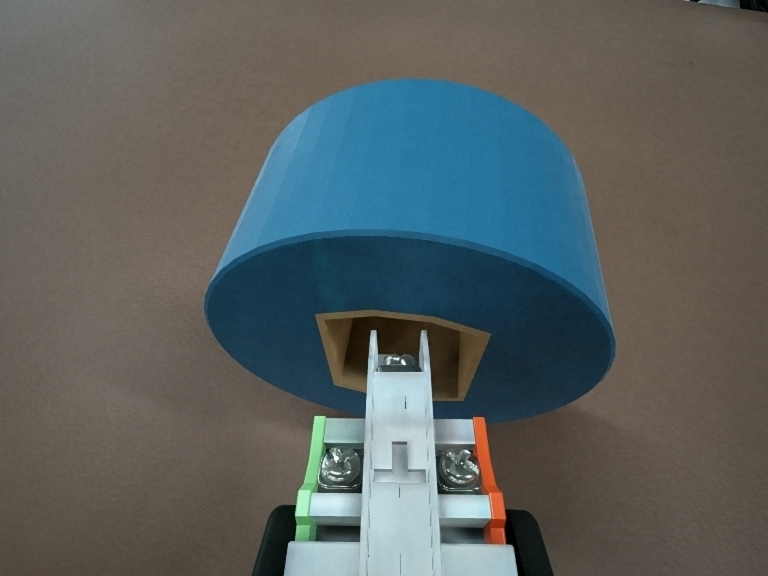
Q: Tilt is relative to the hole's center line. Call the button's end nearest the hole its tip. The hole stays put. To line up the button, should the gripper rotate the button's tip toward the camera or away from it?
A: Rotate the tip 4° toward the camera.

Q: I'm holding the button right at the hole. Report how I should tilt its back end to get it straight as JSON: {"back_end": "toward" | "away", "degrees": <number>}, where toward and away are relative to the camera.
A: {"back_end": "away", "degrees": 4}

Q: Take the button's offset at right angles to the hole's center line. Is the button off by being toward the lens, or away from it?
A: Toward the lens, 8 mm.

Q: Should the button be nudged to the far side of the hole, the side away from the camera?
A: Yes

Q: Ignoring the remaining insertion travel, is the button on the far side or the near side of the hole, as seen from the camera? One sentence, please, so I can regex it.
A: It is on the near side.

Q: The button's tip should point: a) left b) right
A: b

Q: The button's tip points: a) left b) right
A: a
